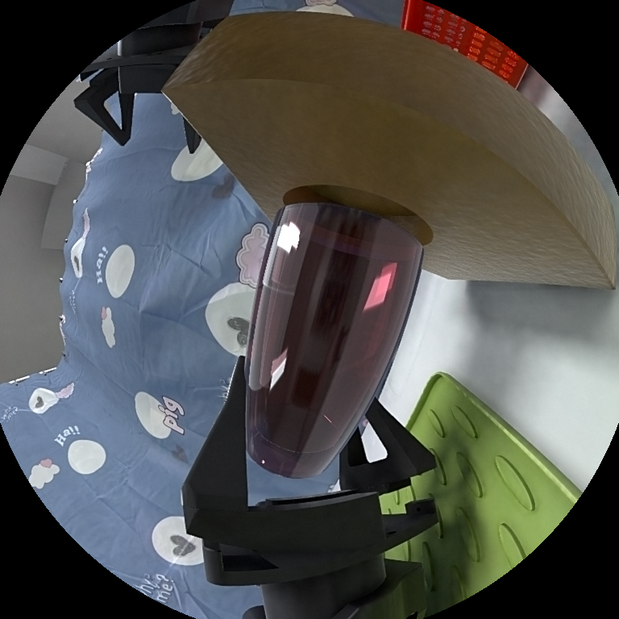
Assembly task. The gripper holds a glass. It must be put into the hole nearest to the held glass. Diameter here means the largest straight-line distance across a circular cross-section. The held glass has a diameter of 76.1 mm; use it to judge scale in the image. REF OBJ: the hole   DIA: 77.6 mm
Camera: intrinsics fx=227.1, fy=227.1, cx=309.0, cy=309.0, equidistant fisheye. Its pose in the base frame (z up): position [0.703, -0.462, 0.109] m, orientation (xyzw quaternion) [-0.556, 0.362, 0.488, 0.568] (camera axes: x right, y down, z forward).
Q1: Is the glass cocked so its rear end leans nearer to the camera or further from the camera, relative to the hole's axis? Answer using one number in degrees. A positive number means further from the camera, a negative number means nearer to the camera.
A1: -4
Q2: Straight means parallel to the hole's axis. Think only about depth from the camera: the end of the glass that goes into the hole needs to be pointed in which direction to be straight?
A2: Toward the camera
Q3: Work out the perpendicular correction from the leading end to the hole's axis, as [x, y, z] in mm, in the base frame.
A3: [0.0, -0.8, -1.9]
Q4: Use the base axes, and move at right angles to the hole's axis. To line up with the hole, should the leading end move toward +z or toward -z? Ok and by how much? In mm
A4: 2 mm -z
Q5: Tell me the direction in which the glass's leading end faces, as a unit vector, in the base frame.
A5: [1.00, 0.07, 0.01]
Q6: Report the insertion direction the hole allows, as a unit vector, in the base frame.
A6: [1.00, 0.00, 0.00]
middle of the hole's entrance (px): (357, 221)
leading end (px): (349, 237)
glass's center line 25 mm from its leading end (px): (336, 284)
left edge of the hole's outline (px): (284, 205)
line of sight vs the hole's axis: 73 degrees
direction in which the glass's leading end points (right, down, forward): [0.26, -0.96, -0.06]
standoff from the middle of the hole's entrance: 9 mm
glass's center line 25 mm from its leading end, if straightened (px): (336, 284)
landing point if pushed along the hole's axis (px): (353, 221)
